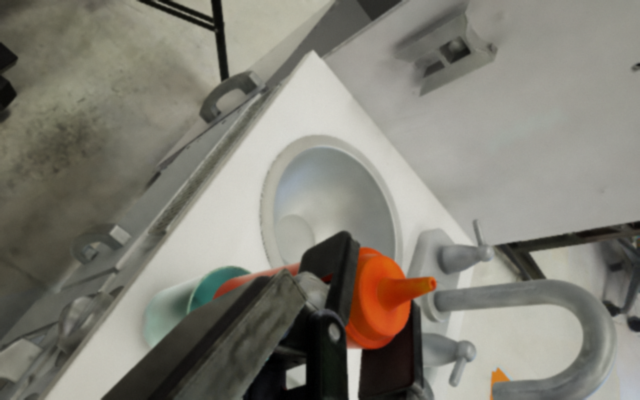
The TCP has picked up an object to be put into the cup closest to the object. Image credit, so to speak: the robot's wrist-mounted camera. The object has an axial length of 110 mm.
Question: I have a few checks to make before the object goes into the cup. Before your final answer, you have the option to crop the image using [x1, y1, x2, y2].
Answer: [130, 40, 490, 400]
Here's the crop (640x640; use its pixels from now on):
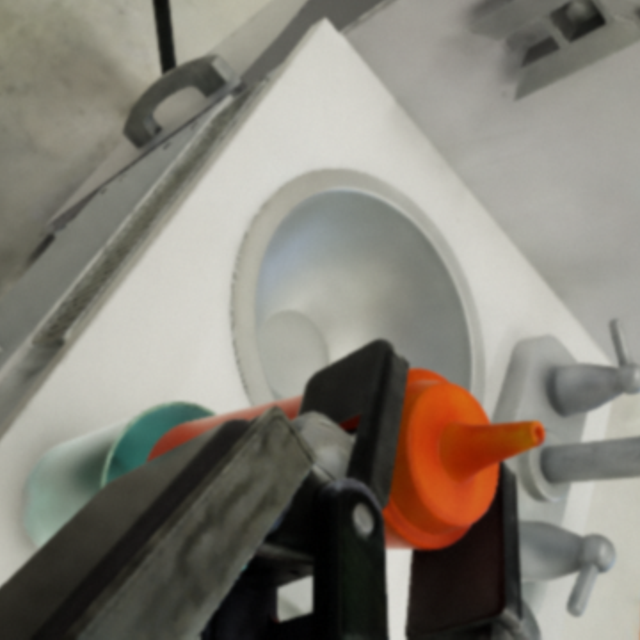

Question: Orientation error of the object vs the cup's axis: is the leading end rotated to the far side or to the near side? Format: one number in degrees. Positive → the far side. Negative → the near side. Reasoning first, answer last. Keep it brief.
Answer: If it were straight, the object would be seen about 32° from end-on
It's seen about 32° from end-on
Its rear end leans 32 - 32 = 0°
Answer: 0

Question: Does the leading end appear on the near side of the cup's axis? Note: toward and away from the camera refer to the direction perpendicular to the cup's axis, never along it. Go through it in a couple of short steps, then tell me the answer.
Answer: Leading end at (196, 484), cup at (182, 487)
Gap along the axis ≈ 4.1 mm
Pushed straight in, it lands at (188, 485)
Its miss has a component of 6.4 px to the far side
Scale that way ≈ 3.19 px/mm
Offset = 6.4 / 3.19 = 2.0 mm
Answer: No
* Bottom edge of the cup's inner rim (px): (186, 574)
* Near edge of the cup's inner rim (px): (105, 495)
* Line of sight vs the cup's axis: 31°
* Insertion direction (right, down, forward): [-0.66, 0.24, 0.71]
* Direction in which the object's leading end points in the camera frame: [-0.67, 0.25, 0.70]
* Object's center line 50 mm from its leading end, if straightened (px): (314, 472)
